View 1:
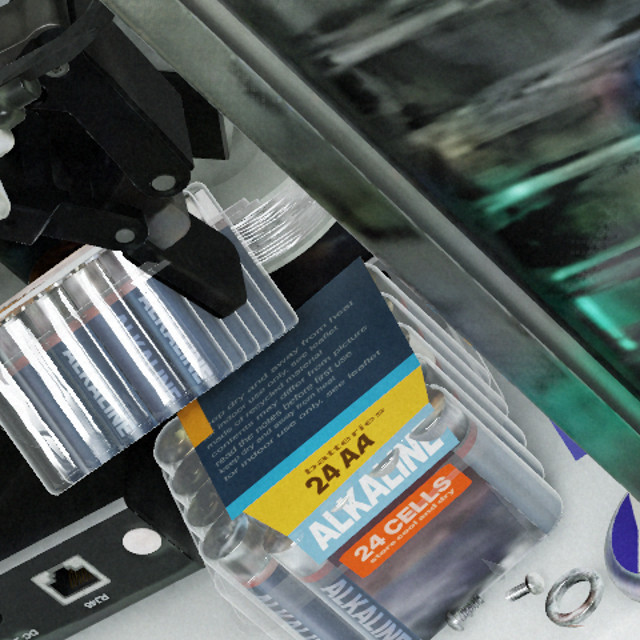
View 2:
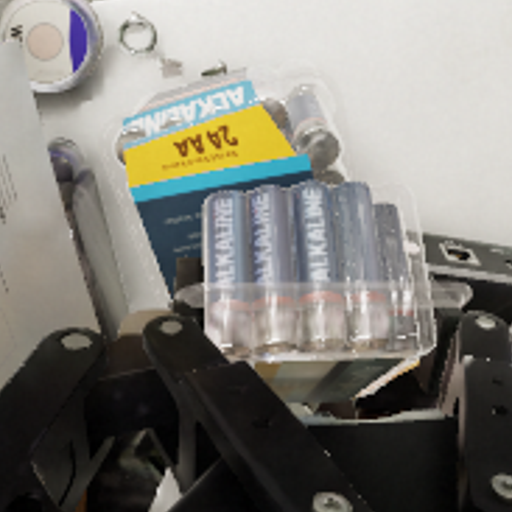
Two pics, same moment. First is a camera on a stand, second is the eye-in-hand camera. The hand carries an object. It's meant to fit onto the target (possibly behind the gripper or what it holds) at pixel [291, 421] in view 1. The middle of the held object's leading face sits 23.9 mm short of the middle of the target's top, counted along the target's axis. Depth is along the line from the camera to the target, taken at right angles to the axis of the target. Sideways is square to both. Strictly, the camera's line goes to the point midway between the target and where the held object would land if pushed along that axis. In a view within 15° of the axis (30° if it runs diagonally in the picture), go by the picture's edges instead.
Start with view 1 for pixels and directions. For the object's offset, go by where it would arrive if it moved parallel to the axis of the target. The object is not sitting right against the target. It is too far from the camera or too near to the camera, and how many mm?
Too far from the camera, by 4.9 mm.
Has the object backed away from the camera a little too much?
Yes
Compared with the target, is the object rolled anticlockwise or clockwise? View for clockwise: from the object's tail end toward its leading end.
Clockwise
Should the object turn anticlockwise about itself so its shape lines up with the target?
Yes
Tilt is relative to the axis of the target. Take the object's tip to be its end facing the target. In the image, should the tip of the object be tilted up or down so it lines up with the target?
up
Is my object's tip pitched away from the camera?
No.
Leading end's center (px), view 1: (178, 409)
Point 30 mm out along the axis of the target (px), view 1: (214, 353)
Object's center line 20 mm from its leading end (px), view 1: (130, 341)
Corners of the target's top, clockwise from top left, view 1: (144, 438), (359, 250), (446, 404), (221, 599)
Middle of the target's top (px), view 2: (243, 208)
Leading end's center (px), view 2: (297, 236)
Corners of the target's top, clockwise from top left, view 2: (107, 137), (328, 82), (363, 275), (173, 313)
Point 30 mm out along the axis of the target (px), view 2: (242, 253)
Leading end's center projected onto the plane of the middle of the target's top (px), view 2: (292, 201)
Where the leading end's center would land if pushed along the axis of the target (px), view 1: (240, 462)
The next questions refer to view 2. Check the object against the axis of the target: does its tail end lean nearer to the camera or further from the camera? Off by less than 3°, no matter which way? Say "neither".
Further
